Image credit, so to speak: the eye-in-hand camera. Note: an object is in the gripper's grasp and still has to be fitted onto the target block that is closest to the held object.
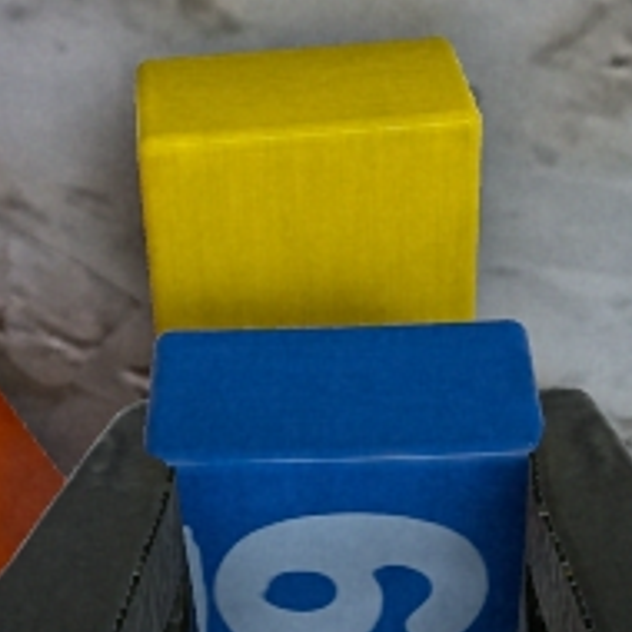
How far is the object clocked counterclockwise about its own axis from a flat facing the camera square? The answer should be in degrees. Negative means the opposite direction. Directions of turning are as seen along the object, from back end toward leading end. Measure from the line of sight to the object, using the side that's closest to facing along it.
0
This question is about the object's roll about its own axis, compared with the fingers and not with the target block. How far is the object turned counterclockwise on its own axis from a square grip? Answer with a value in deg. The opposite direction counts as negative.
-1
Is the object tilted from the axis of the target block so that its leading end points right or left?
right
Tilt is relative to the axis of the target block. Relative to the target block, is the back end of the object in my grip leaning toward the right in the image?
No
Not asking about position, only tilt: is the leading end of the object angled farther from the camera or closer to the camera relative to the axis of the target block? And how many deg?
0°
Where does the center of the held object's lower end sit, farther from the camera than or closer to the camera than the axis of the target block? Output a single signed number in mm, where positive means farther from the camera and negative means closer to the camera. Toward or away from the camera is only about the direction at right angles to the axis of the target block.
5.9
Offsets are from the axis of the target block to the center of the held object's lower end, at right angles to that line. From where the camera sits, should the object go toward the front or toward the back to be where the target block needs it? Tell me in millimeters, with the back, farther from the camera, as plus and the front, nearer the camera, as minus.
-5.9 mm
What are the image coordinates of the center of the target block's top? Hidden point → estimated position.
(317, 271)
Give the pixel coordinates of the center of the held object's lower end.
(343, 450)
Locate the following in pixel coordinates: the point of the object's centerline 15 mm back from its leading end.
(348, 592)
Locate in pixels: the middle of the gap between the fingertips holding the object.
(344, 448)
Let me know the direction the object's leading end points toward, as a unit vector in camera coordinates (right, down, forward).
[0.01, -0.44, 0.90]
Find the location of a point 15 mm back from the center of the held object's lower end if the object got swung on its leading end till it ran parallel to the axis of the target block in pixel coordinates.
(369, 588)
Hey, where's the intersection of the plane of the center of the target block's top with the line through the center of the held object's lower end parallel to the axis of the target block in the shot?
(319, 324)
